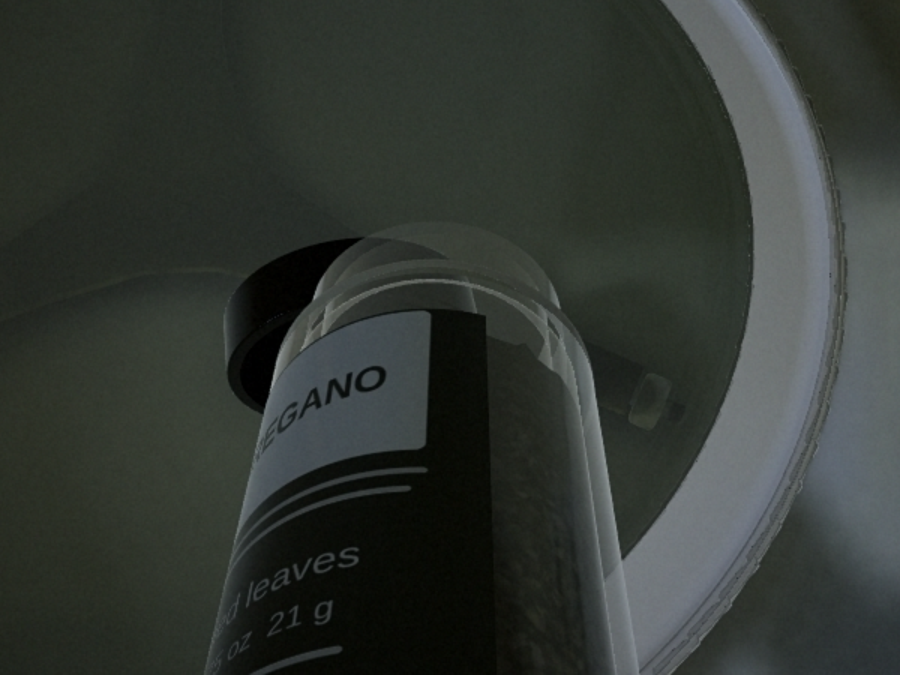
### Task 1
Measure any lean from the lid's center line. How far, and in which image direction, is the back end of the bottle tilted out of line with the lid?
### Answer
9° to the left
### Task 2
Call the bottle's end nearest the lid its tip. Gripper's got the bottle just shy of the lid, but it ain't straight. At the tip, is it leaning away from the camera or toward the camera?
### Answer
Away
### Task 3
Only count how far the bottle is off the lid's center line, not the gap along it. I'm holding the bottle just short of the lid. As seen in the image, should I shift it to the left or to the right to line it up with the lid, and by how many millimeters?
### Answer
To the left, 13 mm
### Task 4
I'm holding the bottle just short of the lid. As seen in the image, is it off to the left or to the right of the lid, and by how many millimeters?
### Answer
To the right, 13 mm
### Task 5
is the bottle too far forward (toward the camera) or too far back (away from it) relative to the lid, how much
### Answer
too far forward, 24 mm
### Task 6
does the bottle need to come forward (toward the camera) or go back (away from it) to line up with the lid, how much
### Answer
back, 24 mm
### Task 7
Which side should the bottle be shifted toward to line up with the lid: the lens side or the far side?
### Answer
the far side
